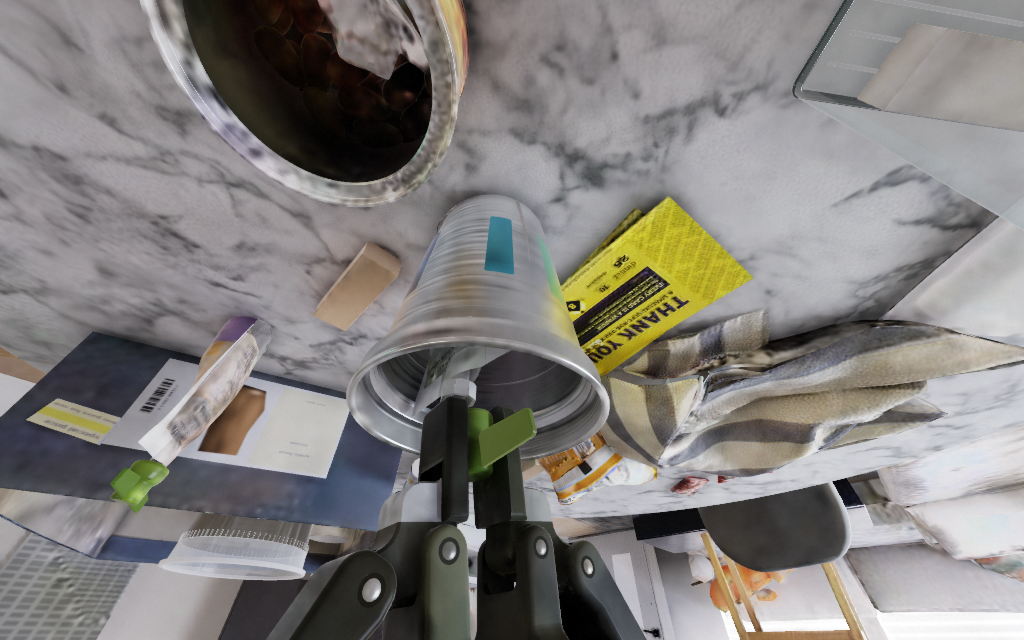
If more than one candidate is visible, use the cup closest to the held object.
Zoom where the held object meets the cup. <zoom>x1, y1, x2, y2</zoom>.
<zoom>330, 160, 810, 640</zoom>
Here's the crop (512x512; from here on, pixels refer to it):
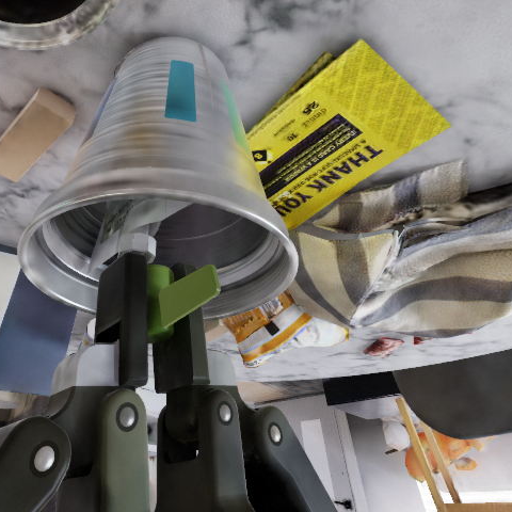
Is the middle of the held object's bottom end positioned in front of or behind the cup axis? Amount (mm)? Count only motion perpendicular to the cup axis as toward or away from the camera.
in front, 6 mm
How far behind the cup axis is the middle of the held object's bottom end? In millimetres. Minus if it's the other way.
-6
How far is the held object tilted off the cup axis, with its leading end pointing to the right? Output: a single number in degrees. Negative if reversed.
-10
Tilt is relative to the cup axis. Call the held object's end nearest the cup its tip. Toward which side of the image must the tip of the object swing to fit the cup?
Right
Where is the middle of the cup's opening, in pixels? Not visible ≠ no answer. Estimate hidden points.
(160, 275)
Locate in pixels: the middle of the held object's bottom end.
(147, 272)
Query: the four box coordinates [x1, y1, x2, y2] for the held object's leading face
[121, 260, 171, 283]
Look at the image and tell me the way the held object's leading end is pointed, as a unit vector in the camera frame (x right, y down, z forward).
[-0.17, -0.76, 0.63]
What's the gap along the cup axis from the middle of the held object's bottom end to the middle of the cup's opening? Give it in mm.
2 mm
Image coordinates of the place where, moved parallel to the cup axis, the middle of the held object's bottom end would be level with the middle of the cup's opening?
(147, 267)
